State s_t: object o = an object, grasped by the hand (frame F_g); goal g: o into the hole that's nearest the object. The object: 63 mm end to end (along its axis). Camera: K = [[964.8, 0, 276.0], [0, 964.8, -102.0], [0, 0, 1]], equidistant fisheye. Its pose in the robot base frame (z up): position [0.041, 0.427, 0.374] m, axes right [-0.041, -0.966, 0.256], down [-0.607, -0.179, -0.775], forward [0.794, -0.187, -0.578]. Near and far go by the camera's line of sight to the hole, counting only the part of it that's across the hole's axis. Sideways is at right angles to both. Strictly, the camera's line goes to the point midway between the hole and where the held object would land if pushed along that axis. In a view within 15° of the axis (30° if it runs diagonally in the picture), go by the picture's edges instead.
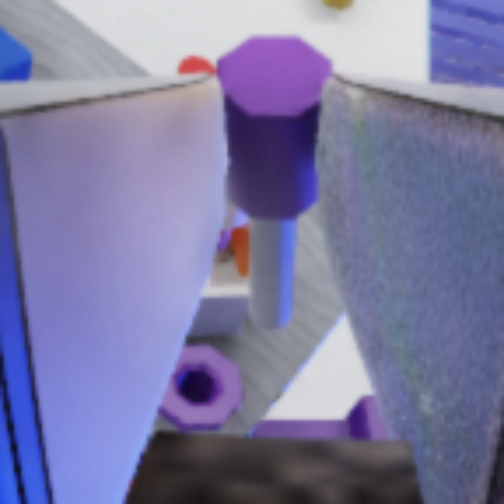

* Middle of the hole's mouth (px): [198, 384]
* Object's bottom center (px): [270, 321]
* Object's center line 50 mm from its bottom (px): [273, 140]
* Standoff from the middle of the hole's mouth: 37.3 mm
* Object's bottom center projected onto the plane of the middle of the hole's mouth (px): [223, 403]
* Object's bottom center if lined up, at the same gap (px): [240, 299]

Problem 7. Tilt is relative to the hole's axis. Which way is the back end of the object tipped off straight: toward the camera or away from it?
The back end is tipped toward the camera.

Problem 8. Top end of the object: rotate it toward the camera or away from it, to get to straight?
Away

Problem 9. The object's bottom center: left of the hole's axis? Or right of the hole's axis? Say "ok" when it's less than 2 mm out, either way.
Right

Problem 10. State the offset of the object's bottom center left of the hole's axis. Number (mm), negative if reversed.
-6.2

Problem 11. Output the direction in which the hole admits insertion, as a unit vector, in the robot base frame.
[0.00, 0.00, -1.00]

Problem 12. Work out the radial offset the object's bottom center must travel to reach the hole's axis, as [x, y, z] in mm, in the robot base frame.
[3.8, 5.1, 0.0]

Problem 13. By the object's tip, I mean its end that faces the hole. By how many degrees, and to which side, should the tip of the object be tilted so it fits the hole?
12.8° to the left

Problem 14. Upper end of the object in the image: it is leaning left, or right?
left

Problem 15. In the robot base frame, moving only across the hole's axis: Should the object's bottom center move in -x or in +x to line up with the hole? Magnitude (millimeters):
+x, 3.8 mm

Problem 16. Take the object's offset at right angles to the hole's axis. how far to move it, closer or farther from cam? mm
farther, 1.2 mm

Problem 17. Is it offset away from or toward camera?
Toward
